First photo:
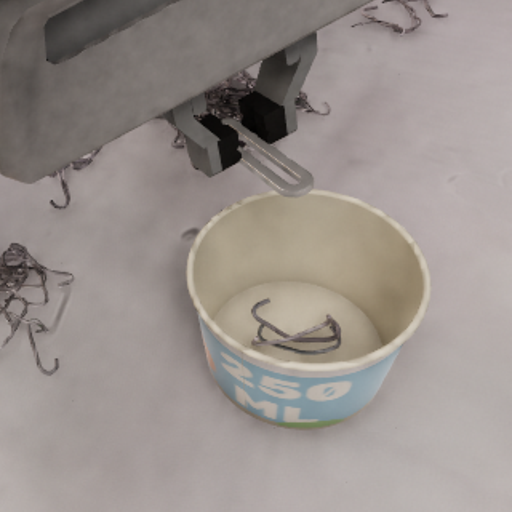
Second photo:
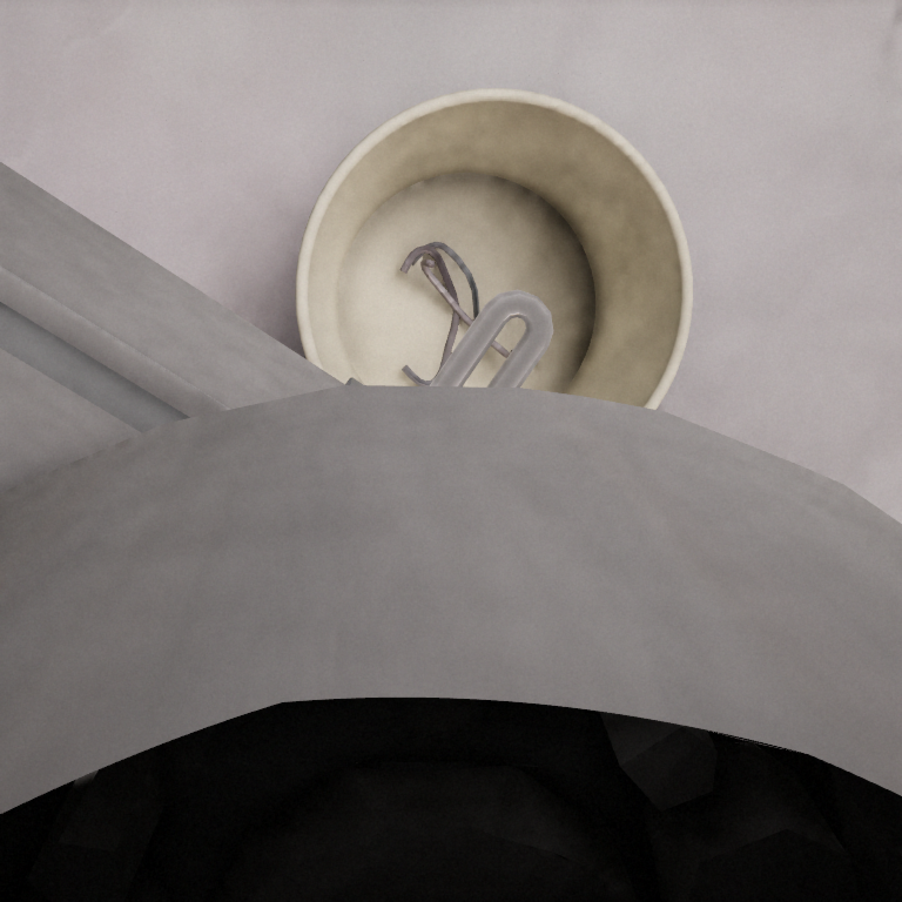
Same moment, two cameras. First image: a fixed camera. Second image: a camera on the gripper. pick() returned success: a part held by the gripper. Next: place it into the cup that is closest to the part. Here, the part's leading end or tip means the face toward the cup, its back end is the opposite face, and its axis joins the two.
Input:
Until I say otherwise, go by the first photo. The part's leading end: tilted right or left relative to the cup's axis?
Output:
Right

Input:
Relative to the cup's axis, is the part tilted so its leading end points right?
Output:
Yes

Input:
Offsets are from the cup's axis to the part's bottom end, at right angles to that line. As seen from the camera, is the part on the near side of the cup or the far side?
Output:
far

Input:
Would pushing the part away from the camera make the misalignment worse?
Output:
Yes

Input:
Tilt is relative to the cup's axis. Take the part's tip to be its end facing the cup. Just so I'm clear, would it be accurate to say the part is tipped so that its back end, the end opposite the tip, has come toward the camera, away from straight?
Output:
No

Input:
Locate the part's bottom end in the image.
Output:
(257, 159)

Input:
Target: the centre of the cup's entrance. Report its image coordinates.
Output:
(302, 269)

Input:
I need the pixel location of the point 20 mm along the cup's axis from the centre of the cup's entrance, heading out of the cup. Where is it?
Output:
(306, 239)

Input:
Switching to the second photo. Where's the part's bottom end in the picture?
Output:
(445, 425)

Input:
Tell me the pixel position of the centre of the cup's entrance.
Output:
(498, 297)

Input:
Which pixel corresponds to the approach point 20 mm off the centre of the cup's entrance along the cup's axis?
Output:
(512, 292)

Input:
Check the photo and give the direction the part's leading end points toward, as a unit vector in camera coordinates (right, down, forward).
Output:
[-0.07, -0.26, 0.96]

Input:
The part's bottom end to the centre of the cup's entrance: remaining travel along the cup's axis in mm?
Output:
41.8 mm

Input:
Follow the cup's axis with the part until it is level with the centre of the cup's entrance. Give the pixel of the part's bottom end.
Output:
(429, 408)

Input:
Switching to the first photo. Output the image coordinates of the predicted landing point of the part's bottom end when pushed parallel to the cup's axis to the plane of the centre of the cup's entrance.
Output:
(254, 224)

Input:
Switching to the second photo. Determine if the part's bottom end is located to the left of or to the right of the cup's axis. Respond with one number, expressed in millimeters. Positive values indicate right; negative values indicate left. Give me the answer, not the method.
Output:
-16.4

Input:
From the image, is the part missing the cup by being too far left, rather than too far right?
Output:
Yes
